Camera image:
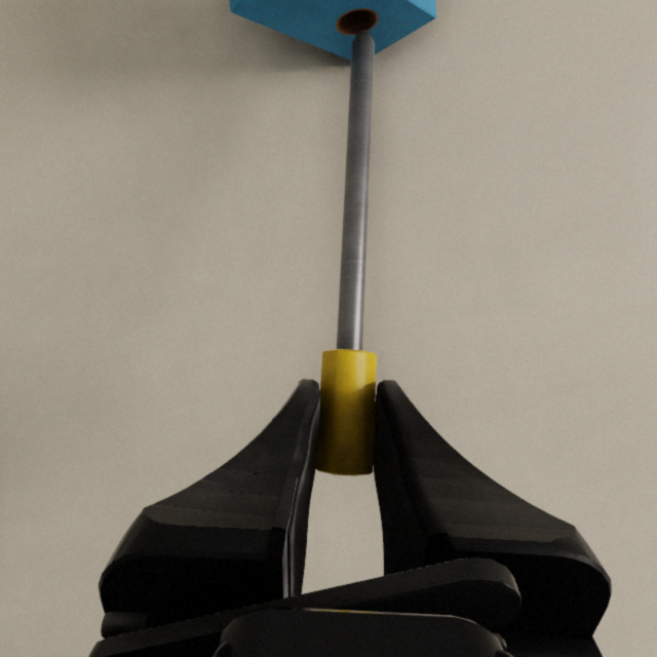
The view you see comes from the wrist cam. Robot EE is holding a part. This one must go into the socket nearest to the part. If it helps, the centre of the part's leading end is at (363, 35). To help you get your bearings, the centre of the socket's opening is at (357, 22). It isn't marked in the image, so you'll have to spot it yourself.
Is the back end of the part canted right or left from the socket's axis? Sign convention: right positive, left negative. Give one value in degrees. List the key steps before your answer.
Leading end at (363, 35)
50 mm back along its center line: (357, 162)
If it were straight, that would be at (377, 180)
The difference has a component of 17.4 px left
At about 2.87 px/mm, that's 17.4 / 2.87 = 6.1 mm
Its back end leans asin(6.1 / 50) = 7° that way, so its leading end points right
Final answer: -7
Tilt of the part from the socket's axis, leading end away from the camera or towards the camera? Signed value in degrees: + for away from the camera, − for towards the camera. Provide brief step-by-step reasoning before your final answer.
If it were straight, the part would be seen about 63° from end-on
It's seen about 44° from end-on
Its back end leans 63 - 44 = 19° towards the camera, so its leading end points away from the camera
Final answer: 19
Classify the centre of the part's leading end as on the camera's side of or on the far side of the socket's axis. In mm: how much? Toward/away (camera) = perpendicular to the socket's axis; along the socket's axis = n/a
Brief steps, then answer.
Leading end at (363, 35), socket at (357, 22)
Gap along the axis ≈ 4.4 mm
Pushed straight in, it lands at (362, 21)
Its miss has a component of 0.5 px away from the camera
Scale that way ≈ 1.66 px/mm
Offset = 0.5 / 1.66 = 0.3 mm
Final answer: Far side, 0.3 mm
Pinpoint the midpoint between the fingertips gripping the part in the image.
(346, 404)
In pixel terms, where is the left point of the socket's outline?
(338, 26)
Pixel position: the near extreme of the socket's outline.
(355, 10)
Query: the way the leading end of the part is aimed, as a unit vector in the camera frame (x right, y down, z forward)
[0.05, -0.98, 0.19]
